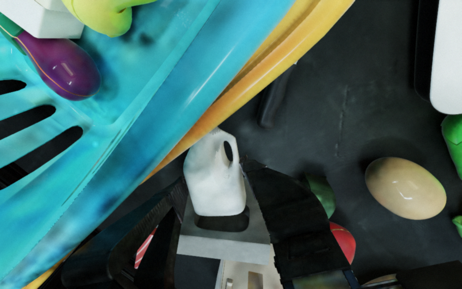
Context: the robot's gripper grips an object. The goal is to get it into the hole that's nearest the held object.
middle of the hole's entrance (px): [222, 214]
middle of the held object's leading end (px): [221, 204]
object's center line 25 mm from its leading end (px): [215, 178]
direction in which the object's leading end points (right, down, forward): [0.16, 0.91, 0.38]
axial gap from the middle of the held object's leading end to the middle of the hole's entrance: 6.3 mm
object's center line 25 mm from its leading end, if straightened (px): [220, 179]
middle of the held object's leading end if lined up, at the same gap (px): [222, 209]
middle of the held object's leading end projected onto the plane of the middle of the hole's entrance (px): [221, 209]
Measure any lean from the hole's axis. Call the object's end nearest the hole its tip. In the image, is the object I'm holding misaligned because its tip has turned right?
Yes
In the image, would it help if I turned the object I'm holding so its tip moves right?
No
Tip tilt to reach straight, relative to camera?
5.1° away from the camera.
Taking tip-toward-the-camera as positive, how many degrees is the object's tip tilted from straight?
5.1 degrees
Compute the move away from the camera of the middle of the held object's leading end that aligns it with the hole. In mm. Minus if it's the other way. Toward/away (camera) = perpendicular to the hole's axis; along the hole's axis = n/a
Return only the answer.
-5.3
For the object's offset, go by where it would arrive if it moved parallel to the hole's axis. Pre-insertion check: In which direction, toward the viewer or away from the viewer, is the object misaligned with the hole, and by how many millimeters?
Away from the viewer, 5.3 mm
